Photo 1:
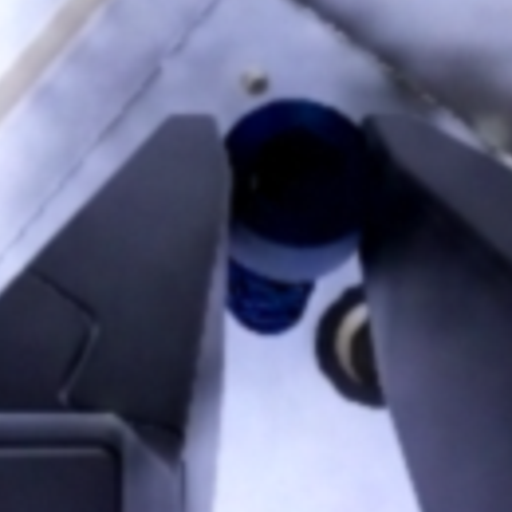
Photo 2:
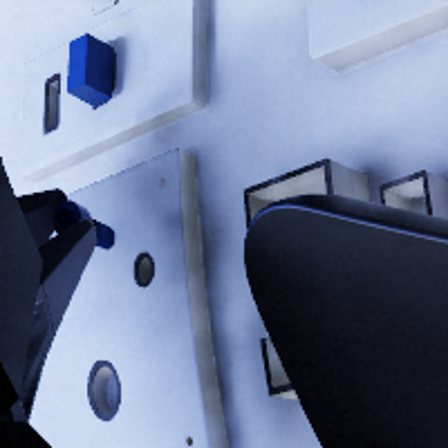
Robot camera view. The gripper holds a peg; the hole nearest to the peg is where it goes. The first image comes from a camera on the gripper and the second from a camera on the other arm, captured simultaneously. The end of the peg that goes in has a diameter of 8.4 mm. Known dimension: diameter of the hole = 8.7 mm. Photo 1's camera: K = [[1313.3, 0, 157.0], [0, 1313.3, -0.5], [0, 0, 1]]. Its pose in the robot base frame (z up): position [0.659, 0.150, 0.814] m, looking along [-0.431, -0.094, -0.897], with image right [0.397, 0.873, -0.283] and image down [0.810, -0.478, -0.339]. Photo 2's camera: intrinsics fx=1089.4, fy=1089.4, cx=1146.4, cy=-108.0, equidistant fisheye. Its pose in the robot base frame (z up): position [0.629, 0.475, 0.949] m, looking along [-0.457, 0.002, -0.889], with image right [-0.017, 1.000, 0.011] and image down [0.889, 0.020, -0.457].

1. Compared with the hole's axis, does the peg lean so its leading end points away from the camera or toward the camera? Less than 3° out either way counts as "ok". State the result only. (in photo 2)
Away
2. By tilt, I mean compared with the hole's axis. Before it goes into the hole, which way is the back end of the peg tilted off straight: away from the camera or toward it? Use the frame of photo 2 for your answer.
The back end is tilted 20° toward the camera.
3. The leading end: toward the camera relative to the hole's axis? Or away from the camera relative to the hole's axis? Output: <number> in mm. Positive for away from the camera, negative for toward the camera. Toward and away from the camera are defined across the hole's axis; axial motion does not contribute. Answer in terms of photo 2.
+6.3
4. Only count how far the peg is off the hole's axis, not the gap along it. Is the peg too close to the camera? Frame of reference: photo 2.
No.
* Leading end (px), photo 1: [264, 294]
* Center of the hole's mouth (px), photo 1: [377, 343]
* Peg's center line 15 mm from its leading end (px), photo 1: [279, 238]
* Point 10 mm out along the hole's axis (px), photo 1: [363, 333]
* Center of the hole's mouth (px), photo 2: [143, 269]
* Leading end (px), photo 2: [106, 237]
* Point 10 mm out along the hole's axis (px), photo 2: [124, 263]
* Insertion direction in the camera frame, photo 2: [-0.01, 0.46, 0.89]
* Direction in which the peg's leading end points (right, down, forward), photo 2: [-0.35, 0.46, 0.82]
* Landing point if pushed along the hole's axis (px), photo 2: [136, 248]
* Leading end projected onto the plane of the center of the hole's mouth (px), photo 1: [294, 314]
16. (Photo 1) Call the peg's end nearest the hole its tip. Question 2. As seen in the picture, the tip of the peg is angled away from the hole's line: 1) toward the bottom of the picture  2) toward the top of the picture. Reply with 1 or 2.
1
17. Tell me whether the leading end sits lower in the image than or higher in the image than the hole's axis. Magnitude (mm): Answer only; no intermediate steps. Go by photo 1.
3.3 mm higher
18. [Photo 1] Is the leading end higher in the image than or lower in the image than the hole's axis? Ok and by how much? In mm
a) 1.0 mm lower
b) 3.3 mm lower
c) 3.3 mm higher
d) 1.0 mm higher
c
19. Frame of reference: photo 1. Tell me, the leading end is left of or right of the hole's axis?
Left
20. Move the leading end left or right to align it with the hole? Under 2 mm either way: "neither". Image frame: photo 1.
Right
